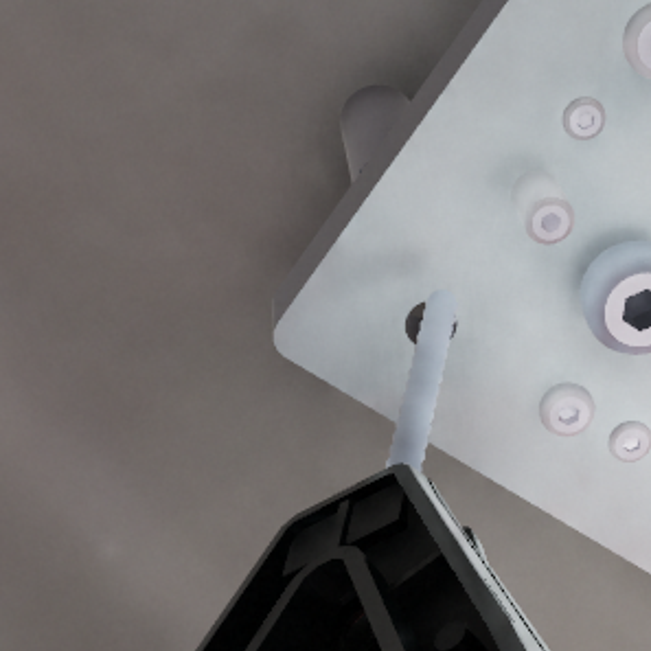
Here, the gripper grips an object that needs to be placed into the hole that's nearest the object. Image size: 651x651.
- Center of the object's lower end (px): (442, 300)
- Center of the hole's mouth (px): (430, 324)
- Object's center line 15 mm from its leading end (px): (421, 393)
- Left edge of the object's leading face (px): (427, 301)
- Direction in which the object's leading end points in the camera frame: [0.12, -0.67, 0.74]
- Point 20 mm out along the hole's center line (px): (453, 404)
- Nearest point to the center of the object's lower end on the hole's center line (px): (439, 355)
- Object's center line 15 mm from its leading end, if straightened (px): (461, 359)
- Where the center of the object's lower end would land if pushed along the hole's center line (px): (434, 271)

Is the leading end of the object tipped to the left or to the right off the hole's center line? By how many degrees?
19° right

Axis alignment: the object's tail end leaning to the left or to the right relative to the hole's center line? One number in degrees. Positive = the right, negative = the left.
-19

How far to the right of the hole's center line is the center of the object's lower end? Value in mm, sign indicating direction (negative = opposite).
2.0

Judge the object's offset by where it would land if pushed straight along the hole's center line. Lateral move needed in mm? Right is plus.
-2.0 mm

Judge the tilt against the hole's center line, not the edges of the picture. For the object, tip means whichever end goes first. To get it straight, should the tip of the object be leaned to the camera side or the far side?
Lean it 12° to the far side.

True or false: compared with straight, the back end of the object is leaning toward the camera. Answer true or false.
false

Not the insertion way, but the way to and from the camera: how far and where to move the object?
6.2 mm farther from the camera
